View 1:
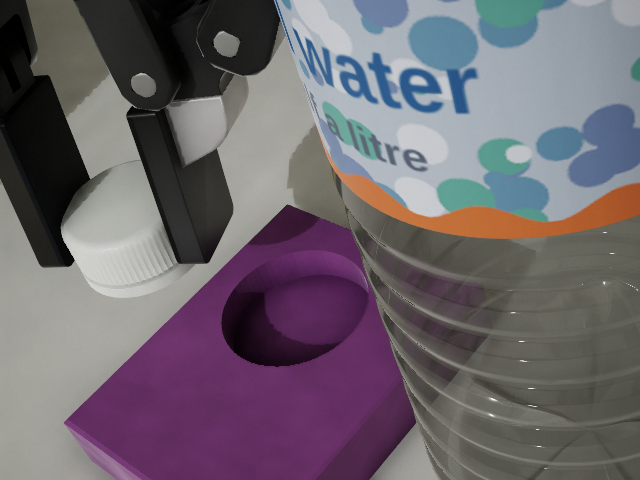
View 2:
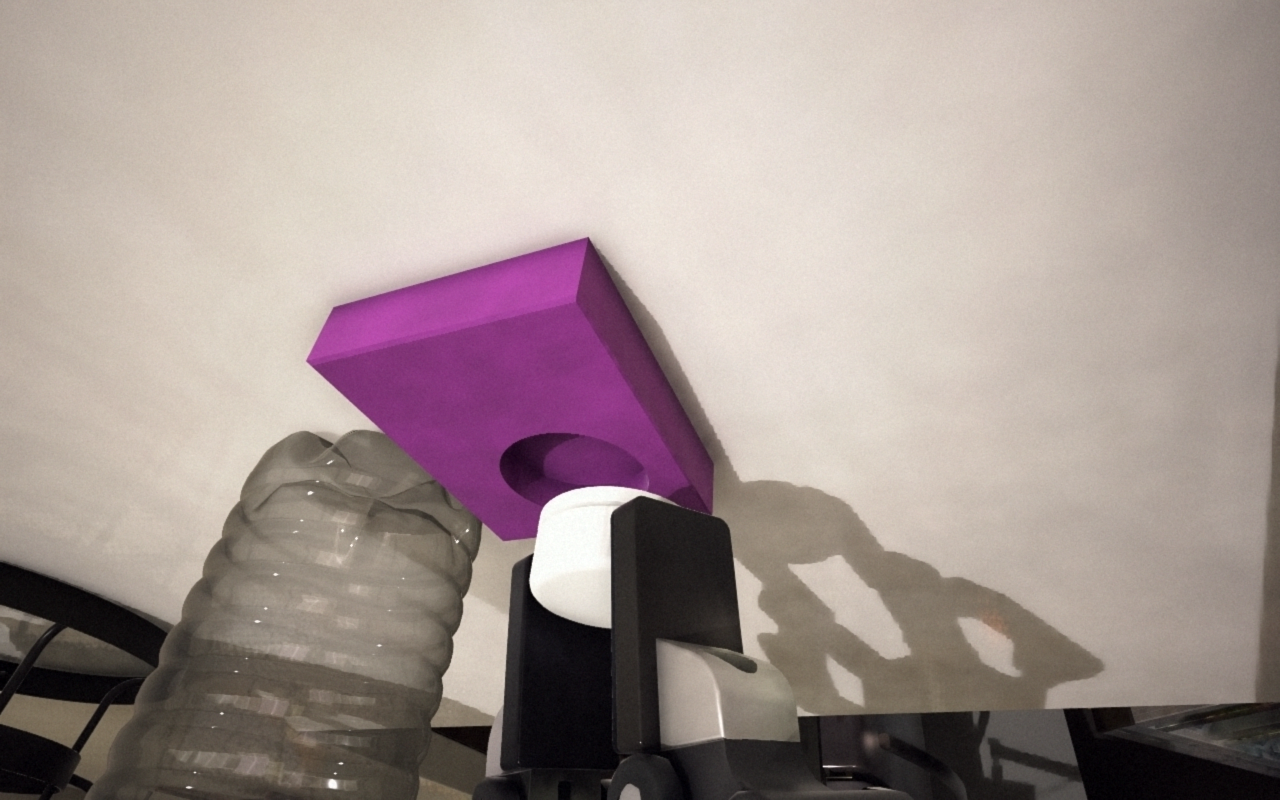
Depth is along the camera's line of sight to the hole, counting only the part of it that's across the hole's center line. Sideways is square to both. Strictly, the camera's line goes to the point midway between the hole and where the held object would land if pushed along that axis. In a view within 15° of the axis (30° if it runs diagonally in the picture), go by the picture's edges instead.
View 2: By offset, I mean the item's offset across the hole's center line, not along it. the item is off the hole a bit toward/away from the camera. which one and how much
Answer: toward, 25.2 mm

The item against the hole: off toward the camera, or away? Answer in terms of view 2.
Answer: toward the camera

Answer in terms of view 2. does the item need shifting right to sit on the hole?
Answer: no

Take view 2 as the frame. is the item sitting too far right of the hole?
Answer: yes

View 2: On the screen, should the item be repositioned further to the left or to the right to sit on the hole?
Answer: It should be repositioned further to the left.
